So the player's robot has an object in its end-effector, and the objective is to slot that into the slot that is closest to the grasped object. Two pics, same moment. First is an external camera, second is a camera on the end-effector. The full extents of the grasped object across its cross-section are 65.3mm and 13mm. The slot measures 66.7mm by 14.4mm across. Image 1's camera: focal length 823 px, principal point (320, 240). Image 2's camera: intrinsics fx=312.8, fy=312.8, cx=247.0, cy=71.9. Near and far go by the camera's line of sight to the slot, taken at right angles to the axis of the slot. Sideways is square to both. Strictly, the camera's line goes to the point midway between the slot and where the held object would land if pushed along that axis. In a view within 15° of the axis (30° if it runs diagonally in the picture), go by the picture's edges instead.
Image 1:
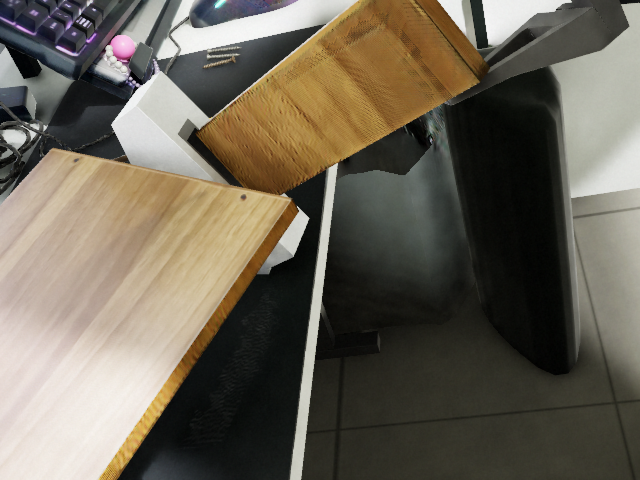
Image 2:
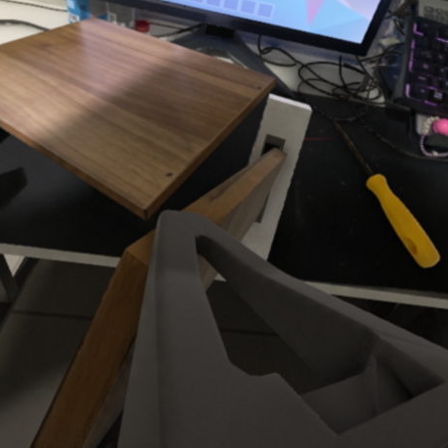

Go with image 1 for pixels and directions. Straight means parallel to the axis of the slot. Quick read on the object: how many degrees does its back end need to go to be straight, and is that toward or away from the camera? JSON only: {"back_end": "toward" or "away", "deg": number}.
{"back_end": "away", "deg": 14}
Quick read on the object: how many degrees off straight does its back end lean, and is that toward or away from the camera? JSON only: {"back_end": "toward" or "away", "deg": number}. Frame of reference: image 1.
{"back_end": "toward", "deg": 14}
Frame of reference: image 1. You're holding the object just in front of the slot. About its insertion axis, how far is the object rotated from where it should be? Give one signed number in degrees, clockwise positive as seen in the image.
+9°
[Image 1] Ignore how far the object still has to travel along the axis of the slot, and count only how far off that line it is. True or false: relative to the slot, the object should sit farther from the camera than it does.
False
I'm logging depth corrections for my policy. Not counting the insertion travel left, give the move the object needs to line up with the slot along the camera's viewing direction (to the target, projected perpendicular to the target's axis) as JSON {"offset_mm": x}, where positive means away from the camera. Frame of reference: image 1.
{"offset_mm": -2}
